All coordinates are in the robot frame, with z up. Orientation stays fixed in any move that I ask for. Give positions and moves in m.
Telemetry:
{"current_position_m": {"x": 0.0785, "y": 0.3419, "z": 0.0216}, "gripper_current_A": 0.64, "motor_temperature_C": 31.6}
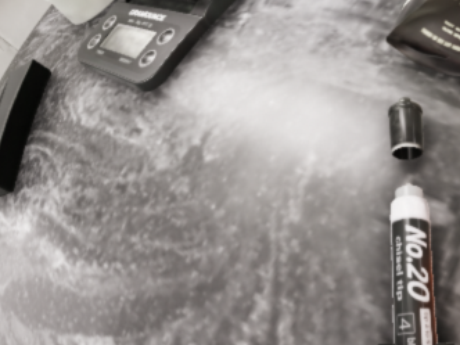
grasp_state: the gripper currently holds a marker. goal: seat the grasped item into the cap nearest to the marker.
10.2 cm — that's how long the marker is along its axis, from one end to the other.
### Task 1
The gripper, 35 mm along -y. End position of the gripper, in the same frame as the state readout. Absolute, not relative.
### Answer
{"x": 0.0785, "y": 0.3069, "z": 0.0216}
